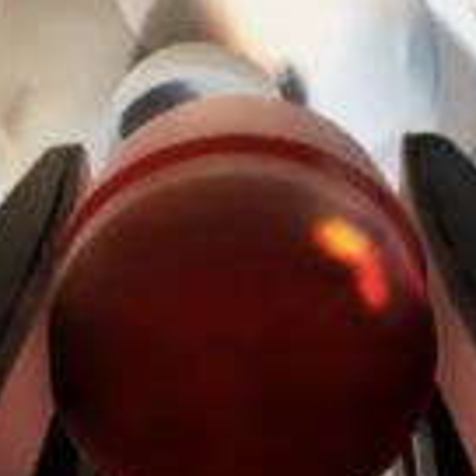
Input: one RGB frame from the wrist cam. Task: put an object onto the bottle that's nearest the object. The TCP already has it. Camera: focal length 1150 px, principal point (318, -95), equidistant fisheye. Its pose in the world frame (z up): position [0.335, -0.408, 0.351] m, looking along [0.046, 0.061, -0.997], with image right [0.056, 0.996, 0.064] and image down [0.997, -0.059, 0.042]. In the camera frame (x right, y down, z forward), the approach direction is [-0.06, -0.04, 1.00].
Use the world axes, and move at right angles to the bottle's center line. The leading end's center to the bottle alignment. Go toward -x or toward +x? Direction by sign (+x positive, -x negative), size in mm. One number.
-0.4
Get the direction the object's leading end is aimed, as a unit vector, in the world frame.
[0.07, -0.01, -1.00]
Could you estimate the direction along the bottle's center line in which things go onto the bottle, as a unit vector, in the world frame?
[0.00, 0.00, -1.00]
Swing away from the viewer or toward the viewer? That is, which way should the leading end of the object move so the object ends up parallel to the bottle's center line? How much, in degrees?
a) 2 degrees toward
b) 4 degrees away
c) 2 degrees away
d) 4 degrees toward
d
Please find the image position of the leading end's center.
(241, 248)
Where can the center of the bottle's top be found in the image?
(193, 163)
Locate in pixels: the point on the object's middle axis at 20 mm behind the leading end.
(242, 322)
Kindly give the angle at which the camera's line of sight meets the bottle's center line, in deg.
15
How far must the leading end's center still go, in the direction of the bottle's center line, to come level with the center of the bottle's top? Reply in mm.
28.4 mm
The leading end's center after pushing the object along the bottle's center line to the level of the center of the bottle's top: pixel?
(242, 164)
